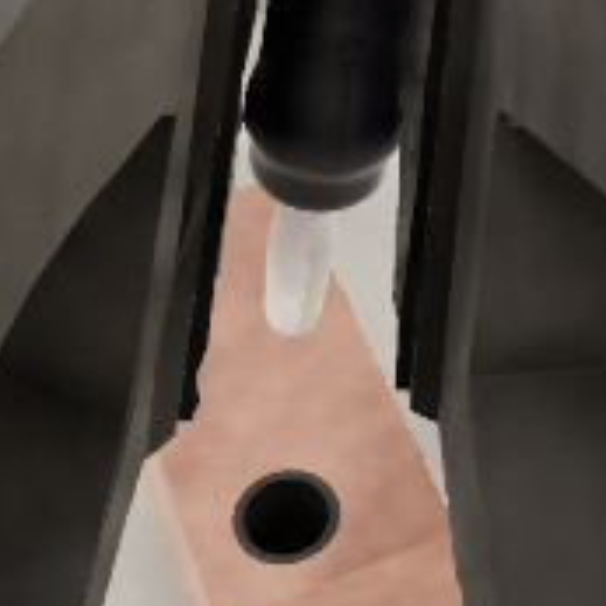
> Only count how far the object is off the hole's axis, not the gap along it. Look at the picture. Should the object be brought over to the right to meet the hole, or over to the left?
left
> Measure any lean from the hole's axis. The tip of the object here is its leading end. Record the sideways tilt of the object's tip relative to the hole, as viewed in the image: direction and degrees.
Left, 9°
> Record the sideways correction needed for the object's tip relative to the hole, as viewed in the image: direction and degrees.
Right, 9°
